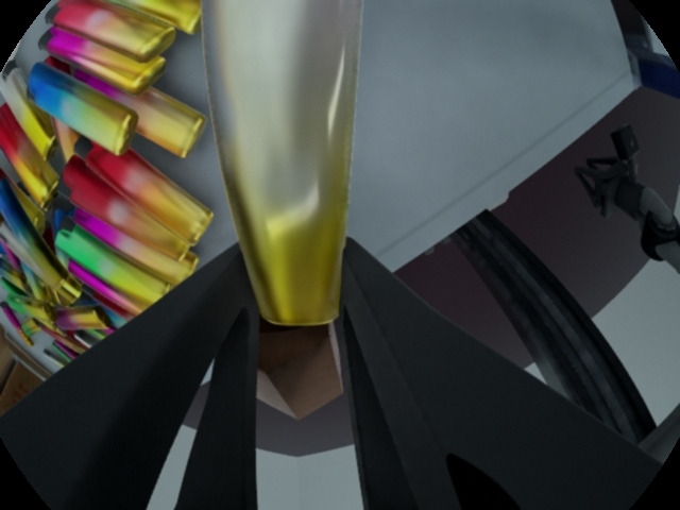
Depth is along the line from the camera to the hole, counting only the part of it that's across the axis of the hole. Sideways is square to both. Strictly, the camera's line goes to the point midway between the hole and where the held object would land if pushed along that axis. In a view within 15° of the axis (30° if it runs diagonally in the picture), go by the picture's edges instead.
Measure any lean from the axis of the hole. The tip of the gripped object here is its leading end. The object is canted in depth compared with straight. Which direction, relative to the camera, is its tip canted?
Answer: Away from the camera
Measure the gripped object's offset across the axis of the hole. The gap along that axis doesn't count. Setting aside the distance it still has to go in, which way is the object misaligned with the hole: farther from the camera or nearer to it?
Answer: Nearer
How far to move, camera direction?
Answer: 5.8 mm away from the camera.
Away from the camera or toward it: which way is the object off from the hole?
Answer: toward
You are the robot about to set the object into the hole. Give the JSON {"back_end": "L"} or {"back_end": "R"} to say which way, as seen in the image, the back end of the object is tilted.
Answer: {"back_end": "R"}
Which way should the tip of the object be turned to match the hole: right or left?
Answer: Right
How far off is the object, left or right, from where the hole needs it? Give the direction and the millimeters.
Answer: 8.0 mm right
